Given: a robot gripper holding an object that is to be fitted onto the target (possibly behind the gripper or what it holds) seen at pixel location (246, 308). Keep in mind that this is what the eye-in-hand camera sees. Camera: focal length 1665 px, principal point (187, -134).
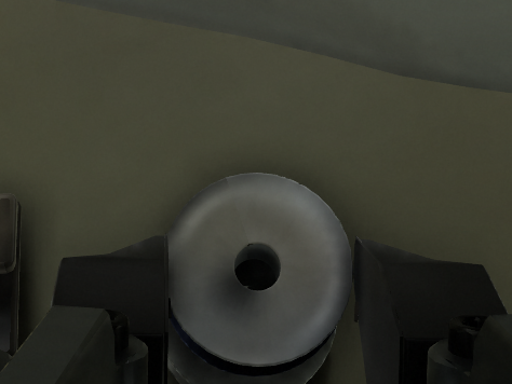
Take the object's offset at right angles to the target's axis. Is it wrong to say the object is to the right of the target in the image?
No
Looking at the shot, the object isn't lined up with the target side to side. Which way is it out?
Right
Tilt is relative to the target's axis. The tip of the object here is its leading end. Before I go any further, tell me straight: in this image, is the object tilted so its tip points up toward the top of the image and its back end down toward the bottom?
No
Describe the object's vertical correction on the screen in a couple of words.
Move it down
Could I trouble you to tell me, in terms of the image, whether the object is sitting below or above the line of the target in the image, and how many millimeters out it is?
Above, 3.3 mm
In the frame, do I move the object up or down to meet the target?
down
